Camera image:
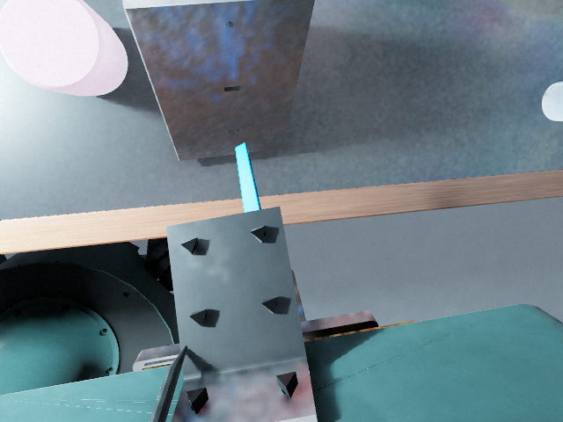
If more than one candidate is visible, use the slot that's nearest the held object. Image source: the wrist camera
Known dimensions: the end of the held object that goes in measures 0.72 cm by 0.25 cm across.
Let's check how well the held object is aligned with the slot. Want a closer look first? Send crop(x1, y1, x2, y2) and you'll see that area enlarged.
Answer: crop(110, 40, 280, 210)
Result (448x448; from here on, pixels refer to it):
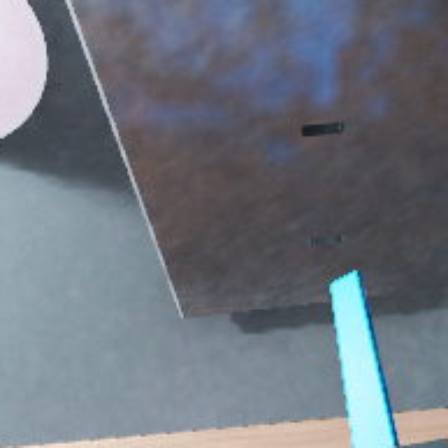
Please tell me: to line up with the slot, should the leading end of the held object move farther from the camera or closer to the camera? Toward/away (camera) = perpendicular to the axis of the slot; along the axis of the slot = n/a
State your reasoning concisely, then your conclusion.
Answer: Leading end at (345, 275), slot at (322, 129)
Gap along the axis ≈ 29.7 mm
Pushed straight in, it lands at (323, 140)
Its miss has a component of 11.0 px farther from the camera
Scale that way ≈ 2.97 px/mm
Offset = 11.0 / 2.97 = 3.7 mm
Answer: Closer
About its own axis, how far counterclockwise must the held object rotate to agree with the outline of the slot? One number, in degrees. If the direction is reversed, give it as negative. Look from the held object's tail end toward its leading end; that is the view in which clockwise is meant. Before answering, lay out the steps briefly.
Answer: Across its leading end, its midline runs from (331, 280) to (359, 271)
Matched to the slot, that would run from (329, 277) to (361, 273)
So it's rolled about 26° counterclockwise
Answer: -26
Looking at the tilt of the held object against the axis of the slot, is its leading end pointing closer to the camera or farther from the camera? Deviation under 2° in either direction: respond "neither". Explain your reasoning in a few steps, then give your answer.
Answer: If it were straight, the held object would be seen about 64° from end-on
It's seen about 69° from end-on
Its tail end leans 69 - 64 = 5° farther from the camera, so its leading end points closer to the camera
Answer: Closer
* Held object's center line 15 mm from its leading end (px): (358, 350)
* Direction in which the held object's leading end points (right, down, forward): [-0.19, -0.97, 0.18]
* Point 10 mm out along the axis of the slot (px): (330, 174)
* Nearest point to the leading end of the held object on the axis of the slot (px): (345, 266)
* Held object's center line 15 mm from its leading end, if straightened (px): (357, 348)
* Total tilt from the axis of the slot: 6°
